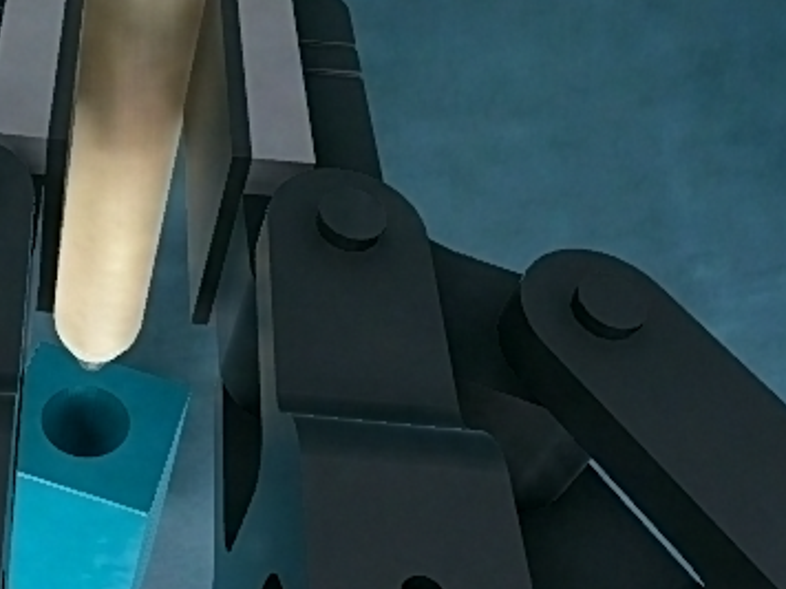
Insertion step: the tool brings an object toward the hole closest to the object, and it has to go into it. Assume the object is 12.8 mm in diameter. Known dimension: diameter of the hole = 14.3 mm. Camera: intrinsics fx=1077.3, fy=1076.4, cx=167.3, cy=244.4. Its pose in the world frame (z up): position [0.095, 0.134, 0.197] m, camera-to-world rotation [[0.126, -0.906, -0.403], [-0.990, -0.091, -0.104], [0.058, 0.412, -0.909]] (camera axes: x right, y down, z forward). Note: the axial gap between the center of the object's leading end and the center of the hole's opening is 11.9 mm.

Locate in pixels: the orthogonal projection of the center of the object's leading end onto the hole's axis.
x=92, y=373

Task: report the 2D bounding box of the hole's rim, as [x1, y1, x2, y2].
[40, 385, 130, 457]

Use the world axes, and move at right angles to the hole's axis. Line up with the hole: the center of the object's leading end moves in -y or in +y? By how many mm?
-y, 0.2 mm

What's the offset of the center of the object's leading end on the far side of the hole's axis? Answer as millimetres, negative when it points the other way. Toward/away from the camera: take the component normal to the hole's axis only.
2.1

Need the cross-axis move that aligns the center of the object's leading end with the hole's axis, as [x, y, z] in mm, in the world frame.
[-0.7, -0.2, 2.0]

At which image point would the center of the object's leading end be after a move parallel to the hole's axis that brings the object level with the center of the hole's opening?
x=85, y=409

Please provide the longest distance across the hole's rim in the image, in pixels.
89 px

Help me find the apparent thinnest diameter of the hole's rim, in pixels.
72 px

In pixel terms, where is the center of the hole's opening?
x=85, y=420

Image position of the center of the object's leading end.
x=91, y=362

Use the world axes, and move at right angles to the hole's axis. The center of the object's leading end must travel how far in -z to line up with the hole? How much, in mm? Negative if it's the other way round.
-2.0

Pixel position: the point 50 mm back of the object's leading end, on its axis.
x=122, y=145

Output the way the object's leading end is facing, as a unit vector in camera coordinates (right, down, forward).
[-0.13, 0.60, 0.79]

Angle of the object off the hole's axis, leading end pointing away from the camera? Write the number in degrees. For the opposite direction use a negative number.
9

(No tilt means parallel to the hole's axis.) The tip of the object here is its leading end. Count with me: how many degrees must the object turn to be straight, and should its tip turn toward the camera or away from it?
9 degrees, toward the camera.
